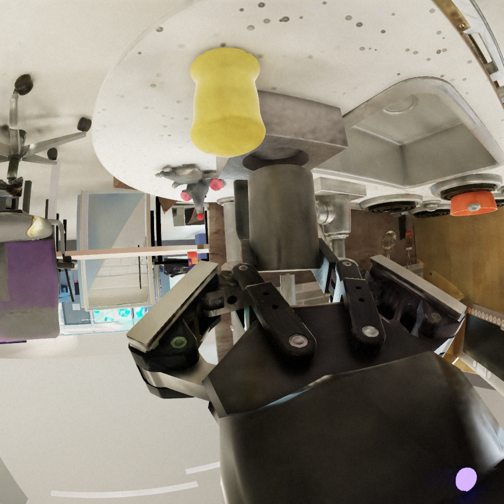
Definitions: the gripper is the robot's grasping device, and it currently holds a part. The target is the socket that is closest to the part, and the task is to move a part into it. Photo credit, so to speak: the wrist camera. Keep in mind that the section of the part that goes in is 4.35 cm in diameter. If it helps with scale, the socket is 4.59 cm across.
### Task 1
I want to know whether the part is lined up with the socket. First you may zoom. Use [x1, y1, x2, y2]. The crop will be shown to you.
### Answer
[210, 70, 440, 300]
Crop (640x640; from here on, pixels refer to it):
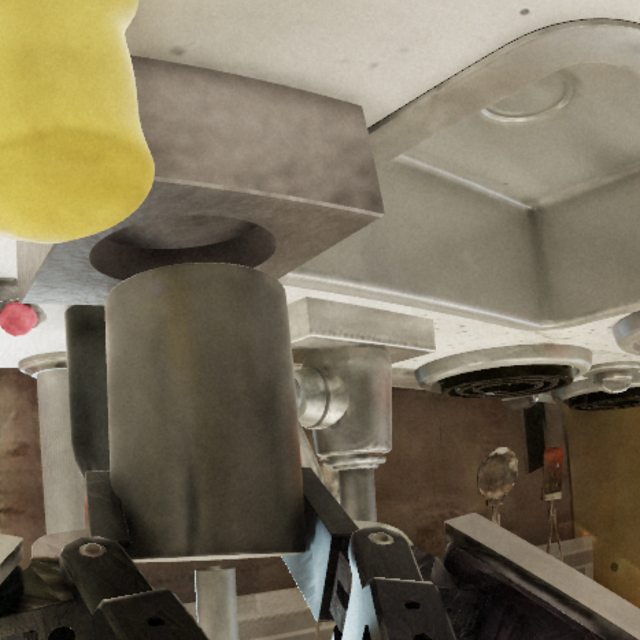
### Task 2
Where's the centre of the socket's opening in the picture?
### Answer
(183, 253)
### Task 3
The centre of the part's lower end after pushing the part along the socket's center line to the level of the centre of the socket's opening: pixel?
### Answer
(190, 253)
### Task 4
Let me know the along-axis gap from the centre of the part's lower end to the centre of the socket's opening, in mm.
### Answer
12.1 mm
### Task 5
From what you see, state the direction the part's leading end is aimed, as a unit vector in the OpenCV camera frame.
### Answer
[-0.04, -0.99, 0.10]
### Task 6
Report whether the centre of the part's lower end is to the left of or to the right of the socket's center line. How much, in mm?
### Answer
Right, 1.9 mm
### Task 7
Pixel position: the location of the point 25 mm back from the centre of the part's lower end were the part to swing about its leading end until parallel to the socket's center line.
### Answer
(204, 400)
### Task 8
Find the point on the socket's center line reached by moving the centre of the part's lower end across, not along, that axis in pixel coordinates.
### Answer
(187, 300)
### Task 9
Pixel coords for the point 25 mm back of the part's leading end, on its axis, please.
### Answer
(202, 399)
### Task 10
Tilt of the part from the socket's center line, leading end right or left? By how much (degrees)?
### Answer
Right, 1.1 deg
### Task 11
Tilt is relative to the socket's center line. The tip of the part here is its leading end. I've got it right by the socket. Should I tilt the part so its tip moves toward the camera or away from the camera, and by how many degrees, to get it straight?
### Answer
Tip toward the camera, 4.7°
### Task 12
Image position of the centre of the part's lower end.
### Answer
(195, 299)
